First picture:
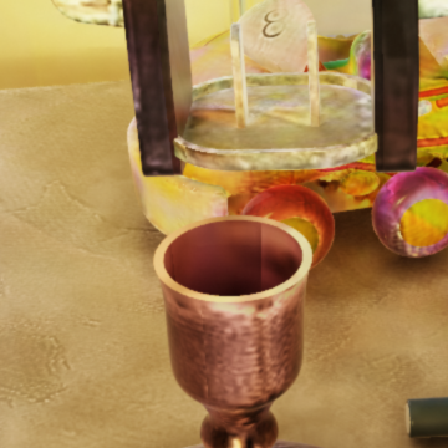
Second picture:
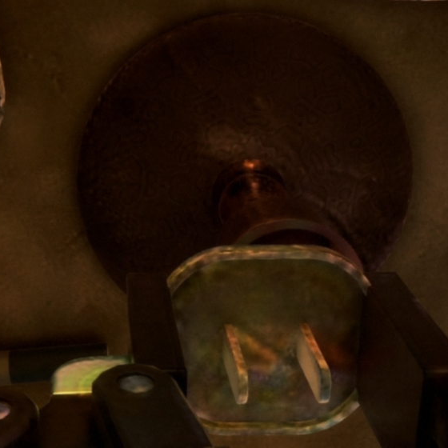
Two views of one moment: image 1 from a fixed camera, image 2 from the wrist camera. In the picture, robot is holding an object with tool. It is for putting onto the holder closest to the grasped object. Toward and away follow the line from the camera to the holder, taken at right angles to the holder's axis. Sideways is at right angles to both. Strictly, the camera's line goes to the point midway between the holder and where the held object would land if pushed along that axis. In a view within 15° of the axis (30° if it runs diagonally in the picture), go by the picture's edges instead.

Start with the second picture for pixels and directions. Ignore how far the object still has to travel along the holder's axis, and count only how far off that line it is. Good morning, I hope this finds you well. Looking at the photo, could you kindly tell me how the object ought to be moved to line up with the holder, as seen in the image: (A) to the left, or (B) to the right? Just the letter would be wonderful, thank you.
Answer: B

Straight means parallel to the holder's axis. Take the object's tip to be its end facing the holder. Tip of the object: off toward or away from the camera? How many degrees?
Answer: Toward, 3°

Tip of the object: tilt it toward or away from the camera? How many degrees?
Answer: Away, 3°

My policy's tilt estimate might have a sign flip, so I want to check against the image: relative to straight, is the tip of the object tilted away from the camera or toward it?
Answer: The tip is tilted toward the camera.

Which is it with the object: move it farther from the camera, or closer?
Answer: Move it farther from the camera, 5.3 mm.

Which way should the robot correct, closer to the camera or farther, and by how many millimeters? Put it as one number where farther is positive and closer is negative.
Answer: +5.3 mm

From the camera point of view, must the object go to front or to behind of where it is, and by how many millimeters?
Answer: To behind, 5.3 mm
